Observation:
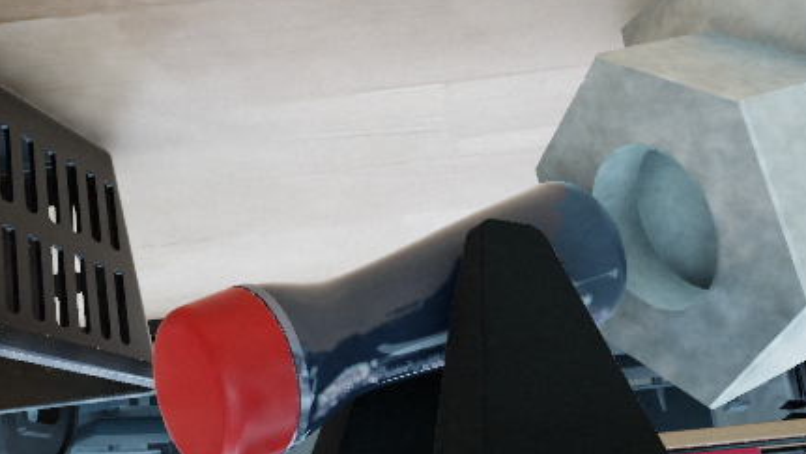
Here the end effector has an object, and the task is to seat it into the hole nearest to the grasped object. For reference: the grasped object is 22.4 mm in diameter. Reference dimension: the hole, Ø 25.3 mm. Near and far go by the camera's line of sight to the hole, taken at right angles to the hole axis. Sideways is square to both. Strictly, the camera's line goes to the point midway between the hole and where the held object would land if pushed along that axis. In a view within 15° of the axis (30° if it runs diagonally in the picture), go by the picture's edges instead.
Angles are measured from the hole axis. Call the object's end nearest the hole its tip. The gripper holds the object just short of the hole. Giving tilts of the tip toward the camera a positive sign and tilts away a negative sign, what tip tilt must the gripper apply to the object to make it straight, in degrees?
+10°
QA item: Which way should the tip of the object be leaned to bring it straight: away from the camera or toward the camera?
The tip should be leaned 10° toward the camera.
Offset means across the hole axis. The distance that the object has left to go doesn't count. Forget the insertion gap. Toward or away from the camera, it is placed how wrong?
Too far away from the camera
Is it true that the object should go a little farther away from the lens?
No
